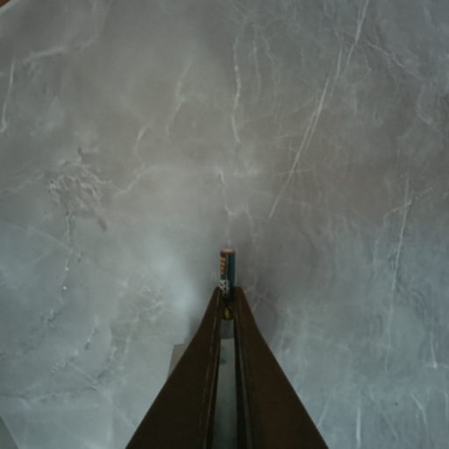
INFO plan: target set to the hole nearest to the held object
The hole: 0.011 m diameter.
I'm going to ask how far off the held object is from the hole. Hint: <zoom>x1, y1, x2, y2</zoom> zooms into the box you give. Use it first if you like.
<zoom>150, 260, 310, 420</zoom>
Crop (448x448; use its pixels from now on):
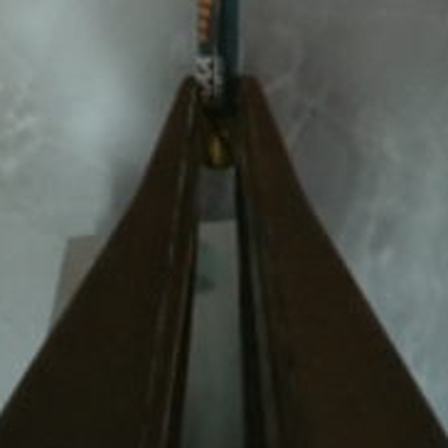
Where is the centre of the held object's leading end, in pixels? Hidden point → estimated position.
(218, 158)
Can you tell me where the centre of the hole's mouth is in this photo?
(197, 265)
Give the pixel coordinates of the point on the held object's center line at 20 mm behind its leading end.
(218, 78)
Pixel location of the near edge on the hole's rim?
(196, 293)
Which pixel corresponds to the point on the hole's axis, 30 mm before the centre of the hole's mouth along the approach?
(198, 170)
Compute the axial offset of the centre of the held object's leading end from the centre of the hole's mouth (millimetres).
27.0
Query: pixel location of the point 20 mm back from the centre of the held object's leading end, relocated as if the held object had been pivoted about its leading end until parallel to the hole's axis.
(220, 88)
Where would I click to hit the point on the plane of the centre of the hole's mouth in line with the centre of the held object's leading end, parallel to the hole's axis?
(216, 240)
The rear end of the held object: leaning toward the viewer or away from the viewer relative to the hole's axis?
Away
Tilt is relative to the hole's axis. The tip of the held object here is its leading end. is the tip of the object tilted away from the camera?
no
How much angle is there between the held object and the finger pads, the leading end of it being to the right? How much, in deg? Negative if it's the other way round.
0
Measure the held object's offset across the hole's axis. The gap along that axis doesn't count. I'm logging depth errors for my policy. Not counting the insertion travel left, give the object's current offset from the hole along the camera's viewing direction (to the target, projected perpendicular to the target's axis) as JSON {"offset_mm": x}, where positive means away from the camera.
{"offset_mm": 5.4}
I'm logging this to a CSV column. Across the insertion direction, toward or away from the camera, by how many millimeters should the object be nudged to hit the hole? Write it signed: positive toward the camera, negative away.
5.4
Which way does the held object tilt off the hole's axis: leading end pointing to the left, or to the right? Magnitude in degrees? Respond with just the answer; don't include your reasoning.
1 degree right
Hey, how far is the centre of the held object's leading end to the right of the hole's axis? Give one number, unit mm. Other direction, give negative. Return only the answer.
4.4
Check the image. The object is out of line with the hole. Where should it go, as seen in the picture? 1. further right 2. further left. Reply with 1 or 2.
2
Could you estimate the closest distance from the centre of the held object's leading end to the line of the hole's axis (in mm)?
7.0
